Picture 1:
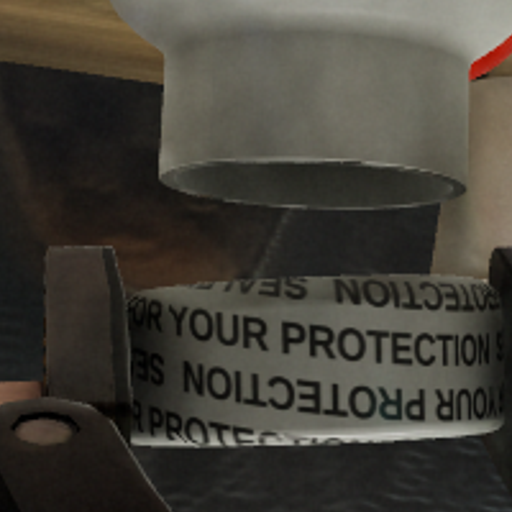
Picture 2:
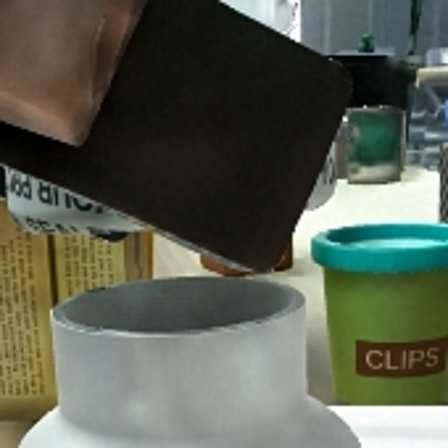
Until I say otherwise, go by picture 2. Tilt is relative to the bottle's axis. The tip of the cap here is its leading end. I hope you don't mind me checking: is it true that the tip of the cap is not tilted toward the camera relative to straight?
No
